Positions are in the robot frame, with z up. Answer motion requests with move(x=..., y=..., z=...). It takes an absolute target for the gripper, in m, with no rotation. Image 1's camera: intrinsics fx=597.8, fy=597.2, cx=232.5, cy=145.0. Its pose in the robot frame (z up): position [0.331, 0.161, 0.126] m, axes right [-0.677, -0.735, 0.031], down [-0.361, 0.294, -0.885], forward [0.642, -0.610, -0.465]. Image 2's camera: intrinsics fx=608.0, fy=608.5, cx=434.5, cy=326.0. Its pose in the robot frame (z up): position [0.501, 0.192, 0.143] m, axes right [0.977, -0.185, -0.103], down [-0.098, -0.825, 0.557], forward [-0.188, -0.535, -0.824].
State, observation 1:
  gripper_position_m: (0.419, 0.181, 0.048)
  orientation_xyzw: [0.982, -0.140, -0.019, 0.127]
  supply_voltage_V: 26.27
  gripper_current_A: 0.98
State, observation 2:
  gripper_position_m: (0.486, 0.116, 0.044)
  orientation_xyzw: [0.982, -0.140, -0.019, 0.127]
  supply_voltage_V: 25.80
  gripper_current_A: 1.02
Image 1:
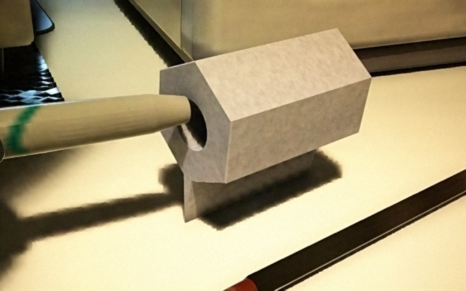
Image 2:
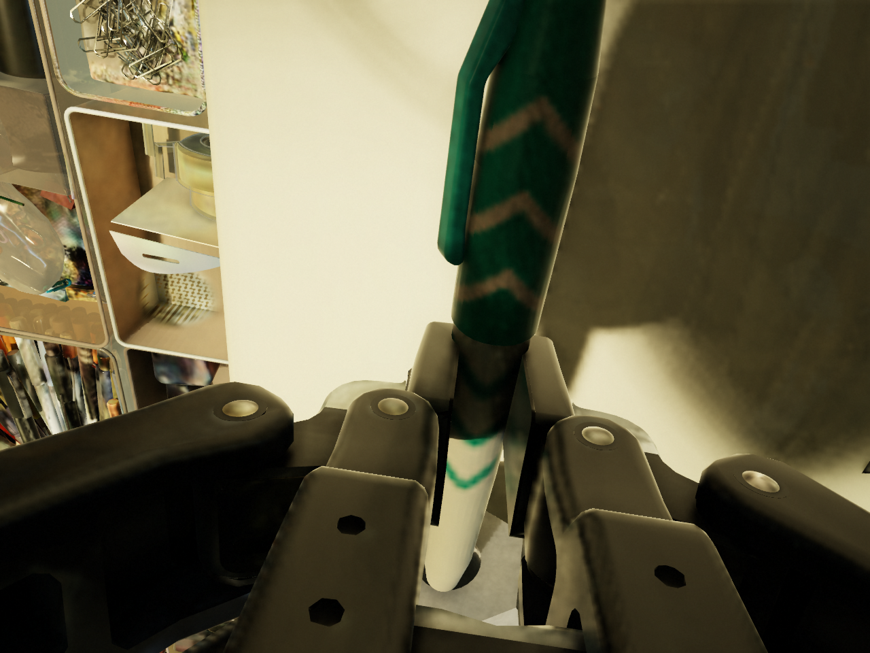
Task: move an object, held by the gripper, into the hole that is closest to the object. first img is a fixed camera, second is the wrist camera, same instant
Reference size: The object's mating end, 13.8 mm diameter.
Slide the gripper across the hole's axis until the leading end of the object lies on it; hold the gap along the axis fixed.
move(x=0.487, y=0.116, z=0.037)
